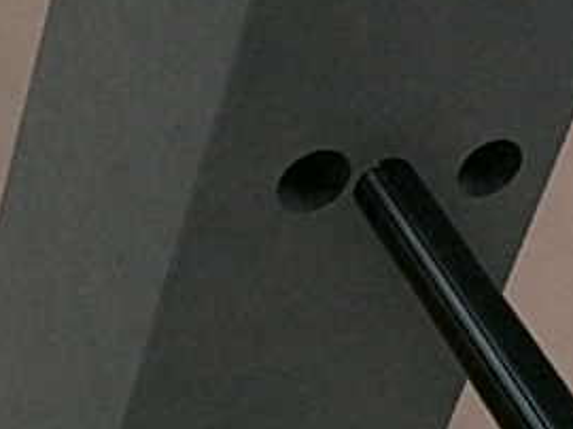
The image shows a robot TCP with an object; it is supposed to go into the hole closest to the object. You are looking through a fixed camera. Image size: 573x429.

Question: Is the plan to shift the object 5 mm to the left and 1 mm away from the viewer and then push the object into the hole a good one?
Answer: No. Swing the object's rear end 3° away from the viewer, pivoting on its leading end. Then make that move, and push it straight in.
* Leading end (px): [384, 185]
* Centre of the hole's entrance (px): [314, 181]
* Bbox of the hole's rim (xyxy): [276, 149, 351, 213]
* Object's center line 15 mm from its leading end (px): [460, 298]
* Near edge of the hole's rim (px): [299, 158]
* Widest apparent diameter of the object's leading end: 68 px
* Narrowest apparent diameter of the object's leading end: 46 px
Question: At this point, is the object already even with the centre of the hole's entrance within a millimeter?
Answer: No
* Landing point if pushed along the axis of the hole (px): [356, 142]
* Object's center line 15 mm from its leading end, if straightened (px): [461, 304]
